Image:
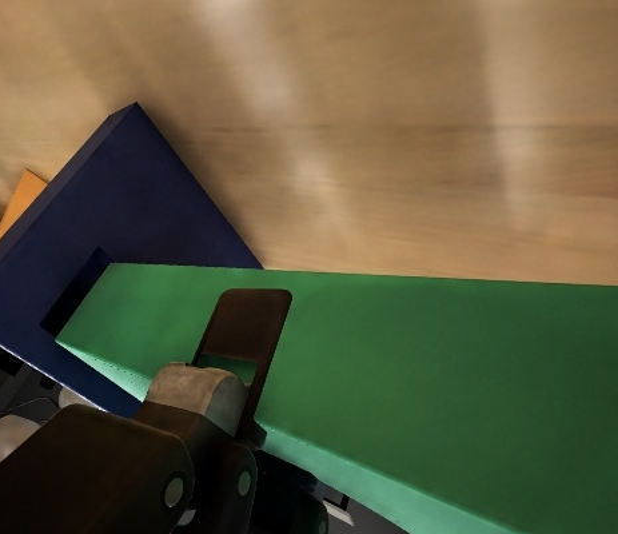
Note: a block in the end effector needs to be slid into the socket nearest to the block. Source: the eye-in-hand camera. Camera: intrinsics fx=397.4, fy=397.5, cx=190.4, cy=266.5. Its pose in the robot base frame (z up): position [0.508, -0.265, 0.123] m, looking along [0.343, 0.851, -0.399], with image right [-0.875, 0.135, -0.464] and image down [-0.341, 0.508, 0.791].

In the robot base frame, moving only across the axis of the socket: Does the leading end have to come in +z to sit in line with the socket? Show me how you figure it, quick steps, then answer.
Move down in the image ≈ -4.7 mm, along [-0.17, 0.27, 0.95]
Move away from the camera ≈ -2.3 mm, along [-0.50, 0.81, -0.31]
z: -4.7 × 0.95 + -2.3 × -0.31 = -3.8 mm
=> no

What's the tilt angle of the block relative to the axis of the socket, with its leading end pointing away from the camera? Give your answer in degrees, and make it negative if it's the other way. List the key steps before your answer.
If it were straight, the block would be seen about 37° from end-on
It's seen about 37° from end-on
Its rear end leans 37 - 37 = 0°
=> 0

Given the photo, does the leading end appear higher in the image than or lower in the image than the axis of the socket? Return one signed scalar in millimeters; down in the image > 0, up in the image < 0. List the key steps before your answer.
Leading end at (141, 347), socket at (131, 333)
Gap along the axis ≈ 7.7 mm
Pushed straight in, it lands at (131, 344)
Its miss has a component of 10.4 px down in the image
Scale that way ≈ 2.2 px/mm
Offset = 10.4 / 2.2 = 4.7 mm
=> 4.7

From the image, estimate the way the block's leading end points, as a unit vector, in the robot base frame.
[0.85, 0.53, 0.00]

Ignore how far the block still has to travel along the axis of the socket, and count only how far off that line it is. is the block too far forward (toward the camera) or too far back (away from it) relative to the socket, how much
too far back, 2.3 mm

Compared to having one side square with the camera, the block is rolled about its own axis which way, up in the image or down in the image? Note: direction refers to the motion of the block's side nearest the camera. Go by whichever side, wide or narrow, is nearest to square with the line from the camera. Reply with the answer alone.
up

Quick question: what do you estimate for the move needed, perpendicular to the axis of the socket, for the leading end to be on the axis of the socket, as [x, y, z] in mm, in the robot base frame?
[1.9, -3.1, -3.8]
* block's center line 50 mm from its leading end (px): (222, 371)
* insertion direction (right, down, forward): [-0.67, -0.02, 0.74]
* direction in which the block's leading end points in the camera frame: [-0.67, -0.02, 0.74]
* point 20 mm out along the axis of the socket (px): (157, 340)
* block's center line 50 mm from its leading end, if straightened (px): (222, 371)
